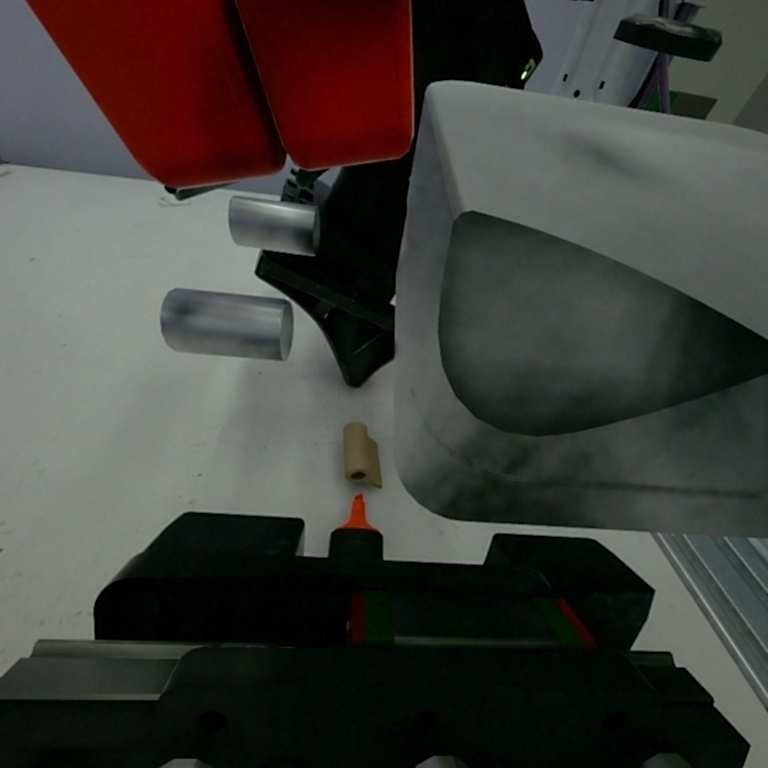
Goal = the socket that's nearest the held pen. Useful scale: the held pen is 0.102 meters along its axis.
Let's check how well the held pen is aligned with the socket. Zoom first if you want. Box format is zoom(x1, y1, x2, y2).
zoom(310, 450, 410, 550)
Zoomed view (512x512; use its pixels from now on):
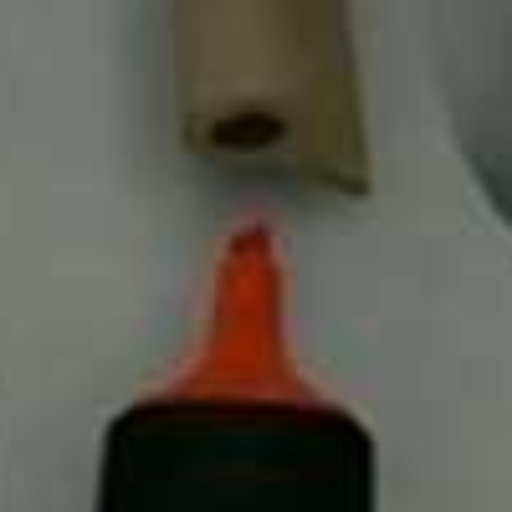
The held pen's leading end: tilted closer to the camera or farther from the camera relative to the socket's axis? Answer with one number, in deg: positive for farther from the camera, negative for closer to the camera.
+14
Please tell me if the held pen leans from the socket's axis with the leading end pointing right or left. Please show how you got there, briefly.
Leading end at (252, 226)
30 mm back along its center line: (240, 470)
If it were straight, that would be at (271, 501)
The difference has a component of 29.0 px left
At about 9.97 px/mm, that's 29.0 / 9.97 = 2.9 mm
Its tail end leans asin(2.9 / 30) = 6° that way, so its leading end points right
Final answer: right
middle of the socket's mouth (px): (247, 132)
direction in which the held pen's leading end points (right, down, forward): [-0.02, -0.53, 0.85]
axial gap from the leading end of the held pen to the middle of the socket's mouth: 10.9 mm
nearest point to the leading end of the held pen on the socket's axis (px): (253, 218)
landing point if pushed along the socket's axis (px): (247, 139)
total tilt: 15°
